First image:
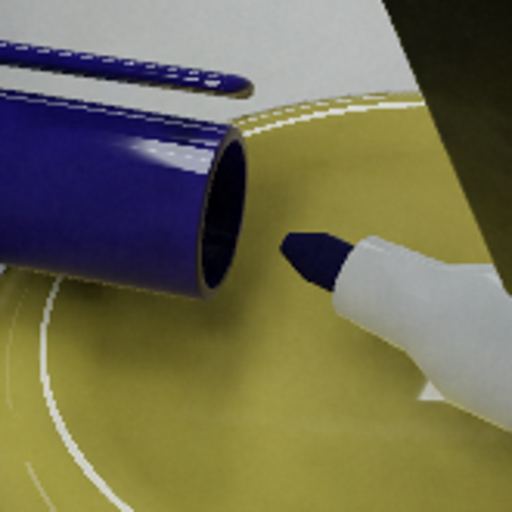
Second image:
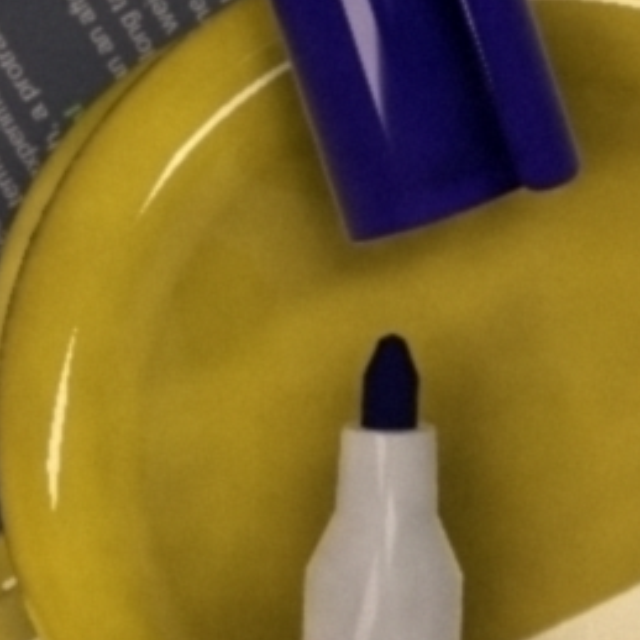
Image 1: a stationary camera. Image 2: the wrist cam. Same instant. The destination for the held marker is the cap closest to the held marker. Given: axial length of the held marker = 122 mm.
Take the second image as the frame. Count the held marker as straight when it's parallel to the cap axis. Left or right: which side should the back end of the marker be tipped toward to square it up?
Right
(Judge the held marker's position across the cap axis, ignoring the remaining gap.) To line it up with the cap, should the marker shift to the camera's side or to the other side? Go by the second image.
the other side
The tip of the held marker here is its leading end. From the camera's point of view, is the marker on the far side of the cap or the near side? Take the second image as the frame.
The near side
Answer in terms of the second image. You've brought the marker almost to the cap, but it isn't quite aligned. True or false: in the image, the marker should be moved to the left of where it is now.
False
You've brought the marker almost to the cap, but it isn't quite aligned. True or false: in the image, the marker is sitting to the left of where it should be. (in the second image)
True
